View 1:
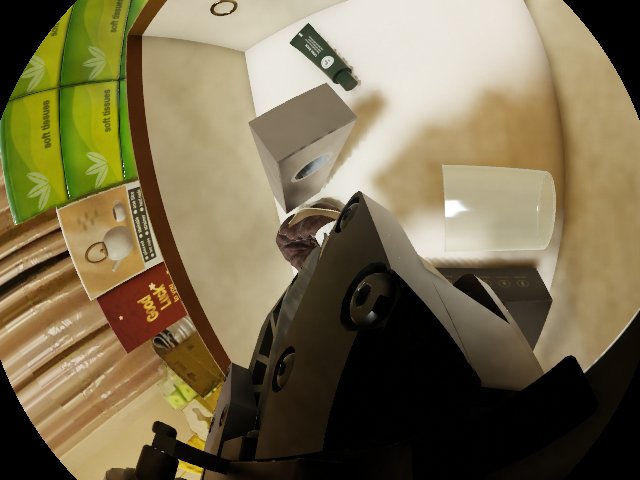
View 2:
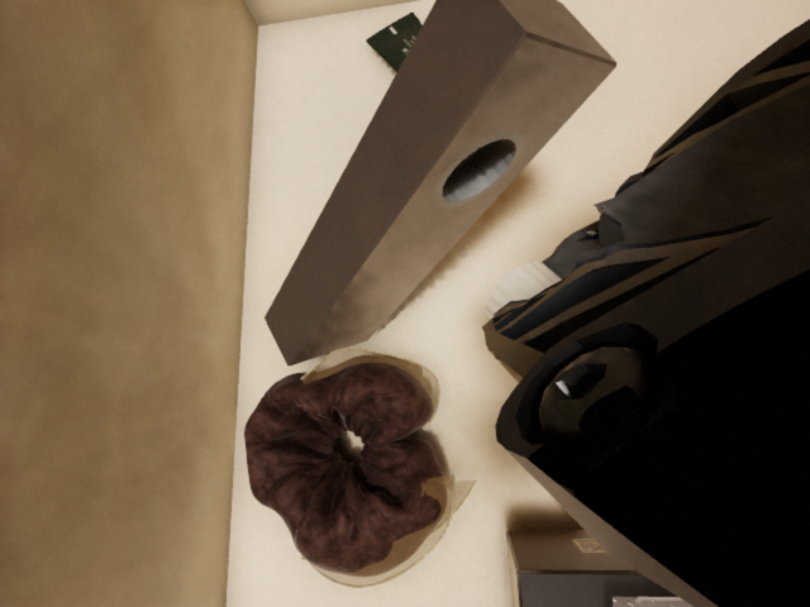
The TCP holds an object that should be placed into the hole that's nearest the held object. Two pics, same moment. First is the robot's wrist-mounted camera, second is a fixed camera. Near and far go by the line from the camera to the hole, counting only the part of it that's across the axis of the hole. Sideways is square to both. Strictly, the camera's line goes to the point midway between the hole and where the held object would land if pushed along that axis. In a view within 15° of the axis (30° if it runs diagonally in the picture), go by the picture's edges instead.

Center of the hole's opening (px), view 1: x=312, y=167
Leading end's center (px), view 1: x=331, y=230
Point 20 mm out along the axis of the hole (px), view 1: x=338, y=203
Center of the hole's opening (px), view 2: x=479, y=172
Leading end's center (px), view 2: x=517, y=296
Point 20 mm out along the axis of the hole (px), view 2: x=532, y=245
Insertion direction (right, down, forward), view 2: [-0.49, -0.82, 0.28]
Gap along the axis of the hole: 27.9 mm
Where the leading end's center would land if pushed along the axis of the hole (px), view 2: x=441, y=187
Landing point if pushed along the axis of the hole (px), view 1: x=295, y=180
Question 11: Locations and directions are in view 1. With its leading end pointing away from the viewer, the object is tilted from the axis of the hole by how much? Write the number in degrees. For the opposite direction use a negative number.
+26
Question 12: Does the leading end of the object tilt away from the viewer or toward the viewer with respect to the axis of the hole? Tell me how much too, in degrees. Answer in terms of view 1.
Away, 26°
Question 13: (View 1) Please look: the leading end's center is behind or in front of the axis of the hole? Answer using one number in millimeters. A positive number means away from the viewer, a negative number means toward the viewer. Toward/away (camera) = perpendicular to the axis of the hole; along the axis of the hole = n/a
+1.9
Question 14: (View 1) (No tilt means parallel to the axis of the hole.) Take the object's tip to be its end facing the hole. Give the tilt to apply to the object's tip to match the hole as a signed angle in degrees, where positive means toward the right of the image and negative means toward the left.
-5°
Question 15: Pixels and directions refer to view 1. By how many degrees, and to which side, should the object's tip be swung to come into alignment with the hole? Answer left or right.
5 degrees, left
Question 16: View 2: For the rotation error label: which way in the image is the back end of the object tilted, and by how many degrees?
Right, 15°
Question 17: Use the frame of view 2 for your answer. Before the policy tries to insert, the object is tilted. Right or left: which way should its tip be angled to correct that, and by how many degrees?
Right, 15 degrees
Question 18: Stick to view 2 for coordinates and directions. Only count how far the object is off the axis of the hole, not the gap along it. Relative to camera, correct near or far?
Far
